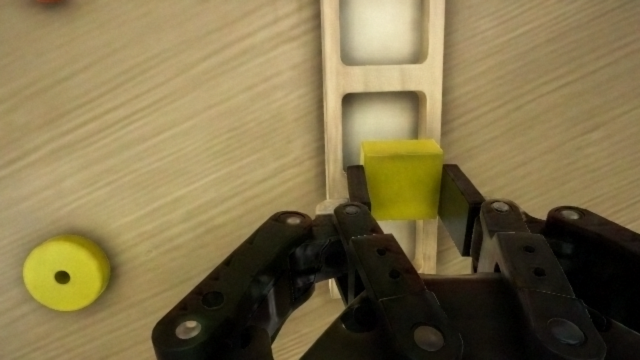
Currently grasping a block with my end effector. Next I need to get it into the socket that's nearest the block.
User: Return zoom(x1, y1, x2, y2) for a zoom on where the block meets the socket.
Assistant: zoom(300, 70, 520, 290)
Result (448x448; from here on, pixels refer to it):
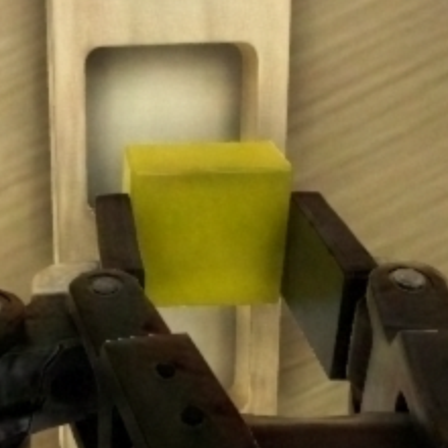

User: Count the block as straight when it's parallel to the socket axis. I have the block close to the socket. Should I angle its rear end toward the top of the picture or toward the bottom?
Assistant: Top

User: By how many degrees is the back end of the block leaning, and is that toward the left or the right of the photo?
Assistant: 4°, toward the left.

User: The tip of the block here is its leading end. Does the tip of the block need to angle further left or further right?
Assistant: Further left

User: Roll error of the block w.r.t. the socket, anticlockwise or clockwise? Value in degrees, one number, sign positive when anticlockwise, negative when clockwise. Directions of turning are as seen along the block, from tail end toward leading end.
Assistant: 0

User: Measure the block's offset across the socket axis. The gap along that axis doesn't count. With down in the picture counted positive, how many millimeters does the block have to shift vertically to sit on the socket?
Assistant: -15.7 mm

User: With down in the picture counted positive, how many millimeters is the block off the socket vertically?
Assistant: 15.7 mm

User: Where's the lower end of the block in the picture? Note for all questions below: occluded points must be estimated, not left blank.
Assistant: (194, 208)

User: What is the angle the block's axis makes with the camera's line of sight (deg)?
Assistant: 25 degrees

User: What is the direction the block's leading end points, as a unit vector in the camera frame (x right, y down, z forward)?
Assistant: [0.00, -0.40, 0.91]

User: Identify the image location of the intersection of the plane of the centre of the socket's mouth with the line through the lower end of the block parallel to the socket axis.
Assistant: (182, 199)
